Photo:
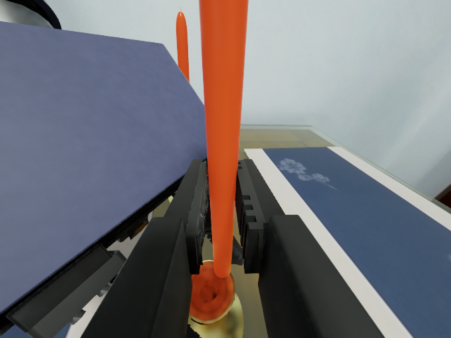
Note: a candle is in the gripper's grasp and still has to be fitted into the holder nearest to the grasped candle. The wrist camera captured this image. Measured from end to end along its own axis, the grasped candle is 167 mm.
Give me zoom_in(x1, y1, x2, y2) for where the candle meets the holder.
zoom_in(130, 188, 280, 338)
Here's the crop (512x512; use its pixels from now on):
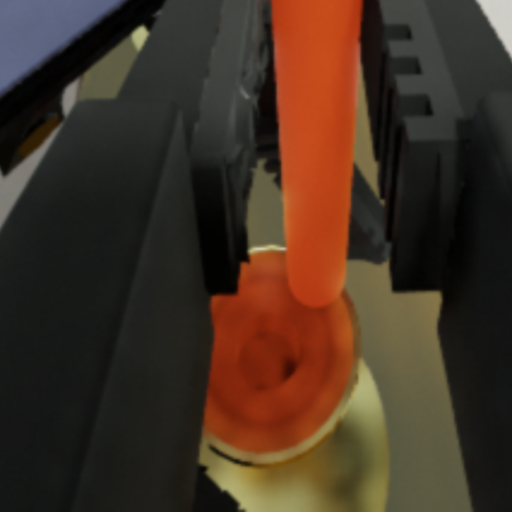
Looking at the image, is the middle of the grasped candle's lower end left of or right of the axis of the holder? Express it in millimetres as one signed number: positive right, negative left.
7.7
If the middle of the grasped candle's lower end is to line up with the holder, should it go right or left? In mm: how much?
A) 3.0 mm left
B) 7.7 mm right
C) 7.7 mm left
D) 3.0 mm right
C
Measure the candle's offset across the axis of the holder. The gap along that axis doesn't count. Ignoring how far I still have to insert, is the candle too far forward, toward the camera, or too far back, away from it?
It's too far back.
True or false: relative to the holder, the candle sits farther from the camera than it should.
True
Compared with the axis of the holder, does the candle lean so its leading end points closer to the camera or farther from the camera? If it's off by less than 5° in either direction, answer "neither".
neither
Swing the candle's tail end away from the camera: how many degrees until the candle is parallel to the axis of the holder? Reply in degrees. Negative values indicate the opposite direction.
2
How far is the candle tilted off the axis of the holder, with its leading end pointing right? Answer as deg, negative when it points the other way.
4
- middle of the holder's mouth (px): (269, 339)
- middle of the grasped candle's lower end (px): (316, 277)
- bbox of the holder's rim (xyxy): [185, 254, 350, 448]
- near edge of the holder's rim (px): (252, 447)
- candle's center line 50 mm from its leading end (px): (317, 131)
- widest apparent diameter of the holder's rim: 195 px
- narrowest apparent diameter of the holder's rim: 164 px
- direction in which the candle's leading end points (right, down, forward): [-0.01, 0.80, 0.59]
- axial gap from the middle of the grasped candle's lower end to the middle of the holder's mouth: 0.5 mm
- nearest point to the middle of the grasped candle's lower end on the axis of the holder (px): (269, 338)
